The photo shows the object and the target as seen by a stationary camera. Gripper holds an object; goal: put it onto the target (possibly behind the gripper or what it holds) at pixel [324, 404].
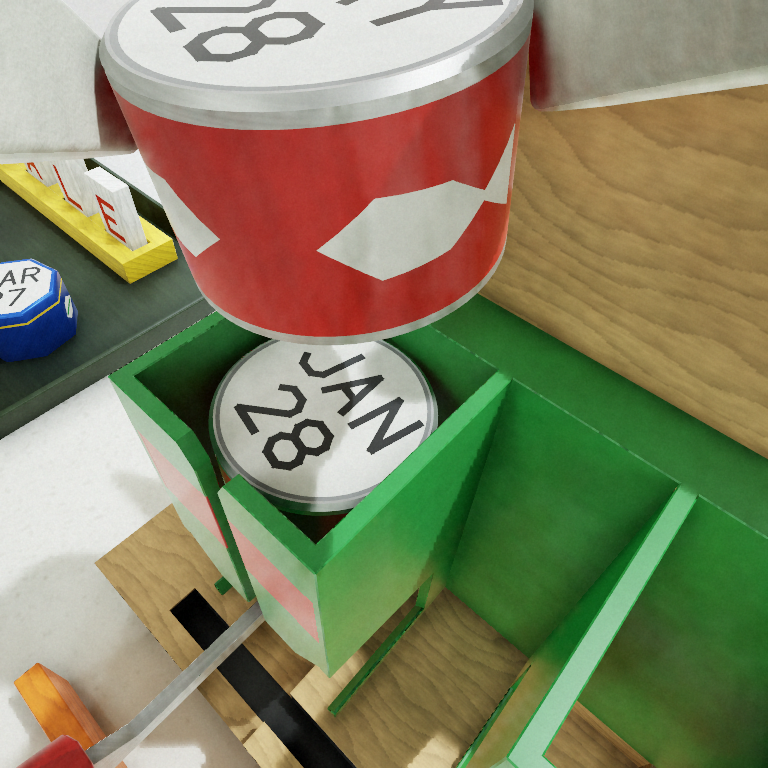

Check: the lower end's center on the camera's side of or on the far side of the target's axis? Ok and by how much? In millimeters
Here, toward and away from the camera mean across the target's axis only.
0 mm
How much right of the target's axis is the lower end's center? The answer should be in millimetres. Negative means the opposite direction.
+6
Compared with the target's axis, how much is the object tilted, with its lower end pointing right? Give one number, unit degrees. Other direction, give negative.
+6
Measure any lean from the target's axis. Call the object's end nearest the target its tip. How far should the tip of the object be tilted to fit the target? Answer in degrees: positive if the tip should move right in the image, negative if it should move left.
-6°
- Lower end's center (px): [348, 235]
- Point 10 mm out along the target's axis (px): [322, 376]
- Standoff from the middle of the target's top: 47 mm
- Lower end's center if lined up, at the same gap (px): [312, 237]
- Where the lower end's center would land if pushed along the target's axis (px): [350, 401]
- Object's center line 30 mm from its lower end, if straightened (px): [346, 47]
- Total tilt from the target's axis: 6°
